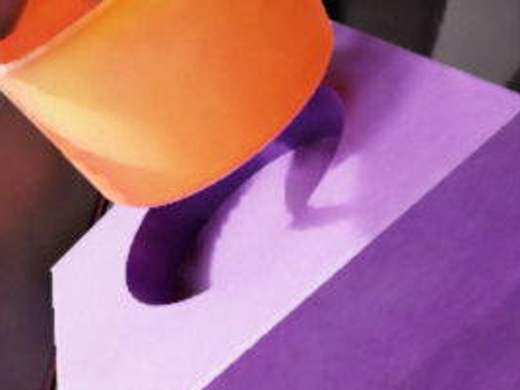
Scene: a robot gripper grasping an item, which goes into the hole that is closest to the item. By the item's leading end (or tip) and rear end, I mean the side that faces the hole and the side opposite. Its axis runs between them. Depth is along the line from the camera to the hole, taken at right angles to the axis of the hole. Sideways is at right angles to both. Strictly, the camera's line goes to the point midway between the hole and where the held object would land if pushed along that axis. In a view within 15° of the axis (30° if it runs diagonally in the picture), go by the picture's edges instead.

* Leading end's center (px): [214, 114]
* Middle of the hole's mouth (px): [224, 191]
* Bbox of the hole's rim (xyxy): [125, 84, 343, 305]
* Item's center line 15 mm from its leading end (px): [172, 51]
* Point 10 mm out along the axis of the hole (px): [192, 157]
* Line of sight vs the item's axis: 68 deg
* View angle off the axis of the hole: 66 deg
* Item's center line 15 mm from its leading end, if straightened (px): [165, 56]
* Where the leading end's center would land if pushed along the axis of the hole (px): [246, 151]

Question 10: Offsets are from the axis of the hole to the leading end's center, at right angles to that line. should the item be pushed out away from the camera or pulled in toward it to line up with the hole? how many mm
pulled in toward the camera, 6.7 mm

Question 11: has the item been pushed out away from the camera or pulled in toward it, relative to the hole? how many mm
pushed out away from the camera, 6.7 mm

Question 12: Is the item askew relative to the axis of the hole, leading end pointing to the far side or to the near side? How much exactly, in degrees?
3 deg to the far side
